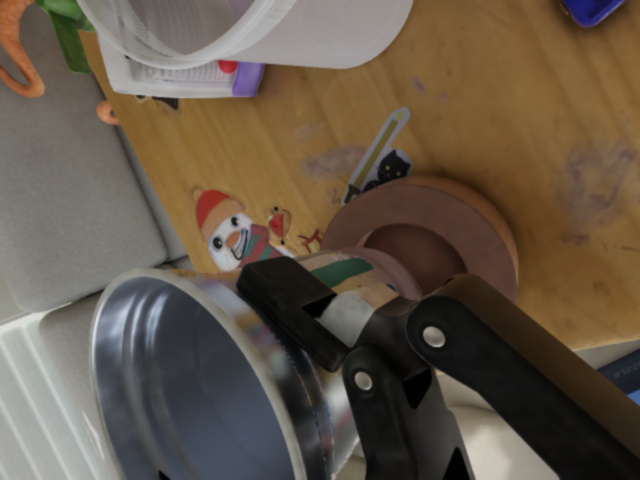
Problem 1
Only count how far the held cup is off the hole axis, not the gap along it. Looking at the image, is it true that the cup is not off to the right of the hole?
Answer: Yes
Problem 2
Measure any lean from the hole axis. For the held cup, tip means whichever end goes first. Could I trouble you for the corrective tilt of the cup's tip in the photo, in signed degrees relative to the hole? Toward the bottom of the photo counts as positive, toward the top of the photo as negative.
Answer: -6°
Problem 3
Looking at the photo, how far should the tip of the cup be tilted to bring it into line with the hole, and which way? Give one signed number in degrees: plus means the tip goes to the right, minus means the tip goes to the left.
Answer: -7°
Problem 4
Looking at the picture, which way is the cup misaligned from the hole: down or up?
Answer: Down
